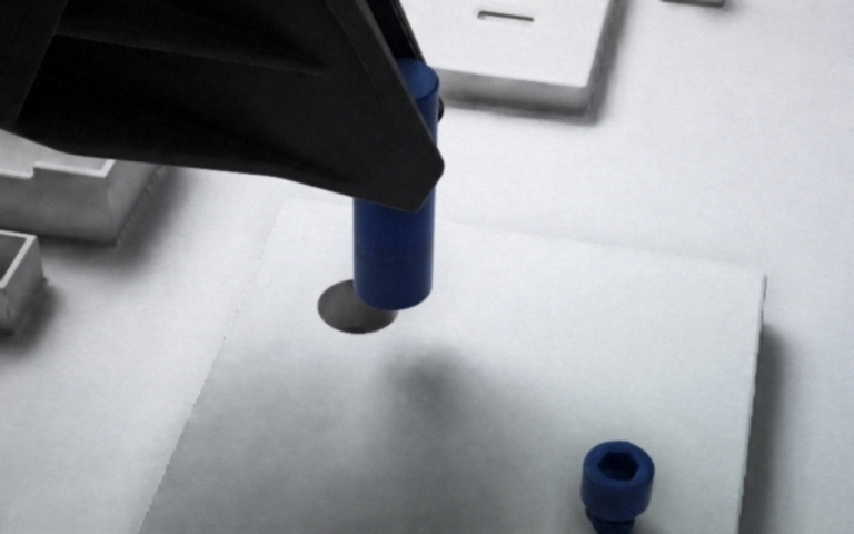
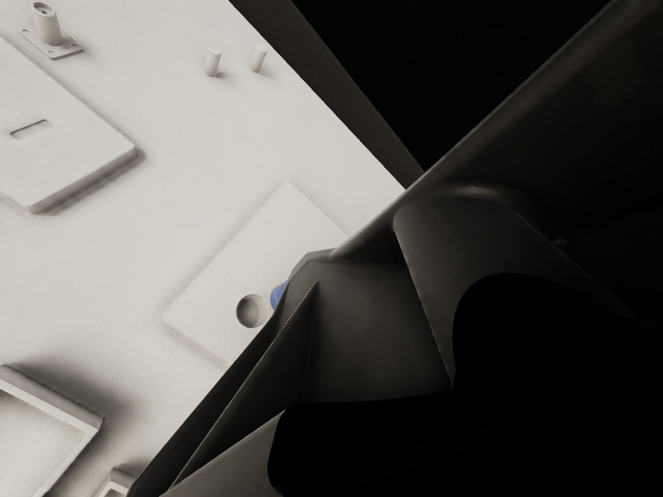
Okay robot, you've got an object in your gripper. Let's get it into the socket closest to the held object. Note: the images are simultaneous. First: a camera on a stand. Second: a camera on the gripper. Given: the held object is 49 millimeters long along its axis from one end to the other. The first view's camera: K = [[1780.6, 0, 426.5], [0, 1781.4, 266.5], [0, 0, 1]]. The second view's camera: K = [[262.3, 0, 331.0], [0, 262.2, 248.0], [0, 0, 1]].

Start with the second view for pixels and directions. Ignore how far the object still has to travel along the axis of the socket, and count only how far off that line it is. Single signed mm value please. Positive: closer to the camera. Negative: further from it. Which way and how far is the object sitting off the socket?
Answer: -11

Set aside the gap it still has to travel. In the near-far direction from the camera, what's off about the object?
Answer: It's too far from the camera.
